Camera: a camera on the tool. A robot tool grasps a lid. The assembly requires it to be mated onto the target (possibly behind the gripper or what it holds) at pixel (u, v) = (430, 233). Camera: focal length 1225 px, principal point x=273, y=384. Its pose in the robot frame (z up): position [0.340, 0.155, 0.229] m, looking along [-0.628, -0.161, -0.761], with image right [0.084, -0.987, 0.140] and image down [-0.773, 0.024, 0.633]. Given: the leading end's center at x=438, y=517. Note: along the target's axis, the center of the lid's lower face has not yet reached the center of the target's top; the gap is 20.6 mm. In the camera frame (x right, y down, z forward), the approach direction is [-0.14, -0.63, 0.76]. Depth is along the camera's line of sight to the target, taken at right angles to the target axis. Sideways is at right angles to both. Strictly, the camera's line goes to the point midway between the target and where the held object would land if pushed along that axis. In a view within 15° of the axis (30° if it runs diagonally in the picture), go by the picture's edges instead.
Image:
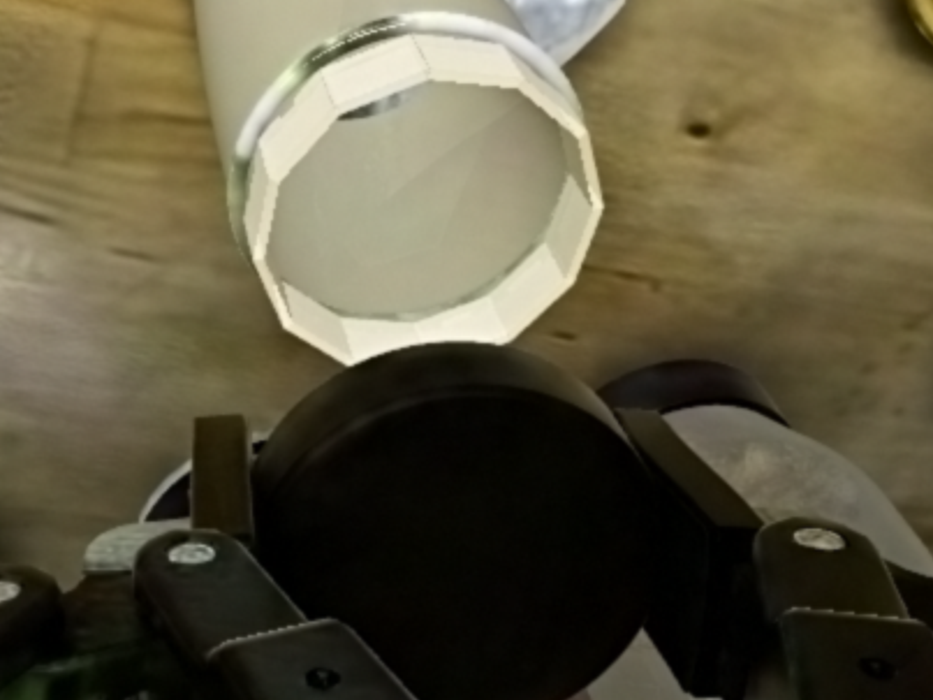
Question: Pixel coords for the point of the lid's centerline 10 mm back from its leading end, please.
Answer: x=454, y=561
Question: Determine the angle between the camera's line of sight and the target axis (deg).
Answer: 36°
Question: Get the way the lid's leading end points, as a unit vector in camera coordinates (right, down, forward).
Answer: [-0.07, -0.44, 0.90]
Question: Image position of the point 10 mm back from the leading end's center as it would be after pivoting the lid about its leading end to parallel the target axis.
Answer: x=458, y=576
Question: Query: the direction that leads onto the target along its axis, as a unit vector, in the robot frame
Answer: [0.00, 0.00, -1.00]
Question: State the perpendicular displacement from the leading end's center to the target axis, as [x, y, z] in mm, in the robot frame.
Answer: [29.8, 1.2, 0.0]
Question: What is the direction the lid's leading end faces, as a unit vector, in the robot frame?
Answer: [-0.23, -0.09, -0.97]
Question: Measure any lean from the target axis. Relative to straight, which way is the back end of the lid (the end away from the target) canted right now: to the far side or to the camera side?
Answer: Camera side
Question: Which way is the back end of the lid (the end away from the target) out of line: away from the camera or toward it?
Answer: Toward it
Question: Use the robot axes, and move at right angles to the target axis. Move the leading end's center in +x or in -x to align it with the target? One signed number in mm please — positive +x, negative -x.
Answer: 29.8
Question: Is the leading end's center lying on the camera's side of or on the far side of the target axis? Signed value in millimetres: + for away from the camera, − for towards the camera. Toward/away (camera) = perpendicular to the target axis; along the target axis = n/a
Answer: 27.4
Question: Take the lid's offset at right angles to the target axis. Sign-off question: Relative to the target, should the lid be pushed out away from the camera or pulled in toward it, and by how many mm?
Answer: In toward the camera, 27.4 mm
